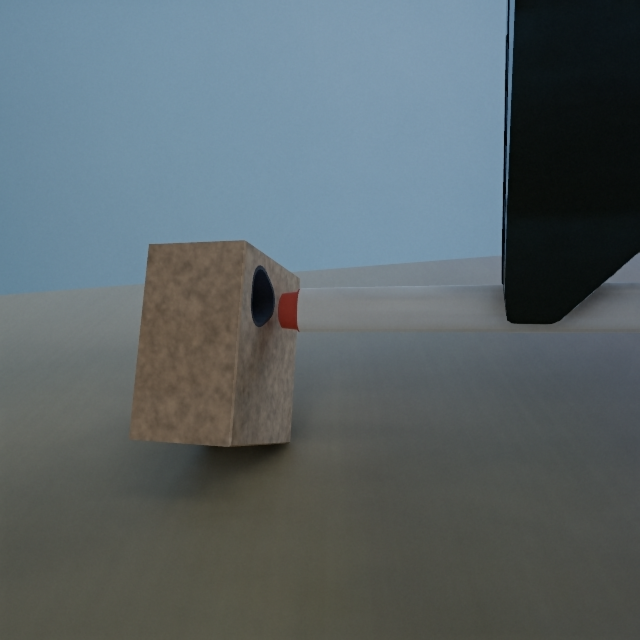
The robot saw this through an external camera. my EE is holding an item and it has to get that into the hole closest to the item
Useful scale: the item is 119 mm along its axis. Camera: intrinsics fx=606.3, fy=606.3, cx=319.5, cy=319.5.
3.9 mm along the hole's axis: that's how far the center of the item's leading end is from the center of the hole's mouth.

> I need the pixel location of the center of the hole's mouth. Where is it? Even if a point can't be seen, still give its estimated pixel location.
(262, 297)

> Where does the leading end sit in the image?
(282, 311)

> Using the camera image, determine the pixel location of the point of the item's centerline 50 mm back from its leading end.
(462, 309)

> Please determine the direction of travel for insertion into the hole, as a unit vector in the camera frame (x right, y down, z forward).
[-0.95, 0.00, 0.31]

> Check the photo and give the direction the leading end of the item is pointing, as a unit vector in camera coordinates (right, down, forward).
[-0.97, 0.00, 0.26]

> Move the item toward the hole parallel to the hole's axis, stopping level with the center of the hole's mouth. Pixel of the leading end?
(269, 311)

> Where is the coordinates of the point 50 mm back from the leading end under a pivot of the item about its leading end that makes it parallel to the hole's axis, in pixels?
(462, 310)

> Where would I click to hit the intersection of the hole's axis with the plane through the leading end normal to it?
(275, 297)

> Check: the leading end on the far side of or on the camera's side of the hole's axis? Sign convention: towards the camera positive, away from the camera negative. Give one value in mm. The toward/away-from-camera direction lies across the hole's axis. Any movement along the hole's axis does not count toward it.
-5

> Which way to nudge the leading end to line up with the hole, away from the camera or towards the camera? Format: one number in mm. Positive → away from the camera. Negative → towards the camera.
-5

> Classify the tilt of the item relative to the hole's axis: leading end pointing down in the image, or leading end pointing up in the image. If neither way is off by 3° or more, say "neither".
neither

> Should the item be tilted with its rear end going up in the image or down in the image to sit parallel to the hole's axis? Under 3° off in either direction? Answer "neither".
neither

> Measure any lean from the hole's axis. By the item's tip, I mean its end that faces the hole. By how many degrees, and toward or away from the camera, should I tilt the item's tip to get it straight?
3 degrees, away from the camera.

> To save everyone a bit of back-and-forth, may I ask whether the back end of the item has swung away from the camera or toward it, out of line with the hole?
Away

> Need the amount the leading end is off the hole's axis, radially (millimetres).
6 mm
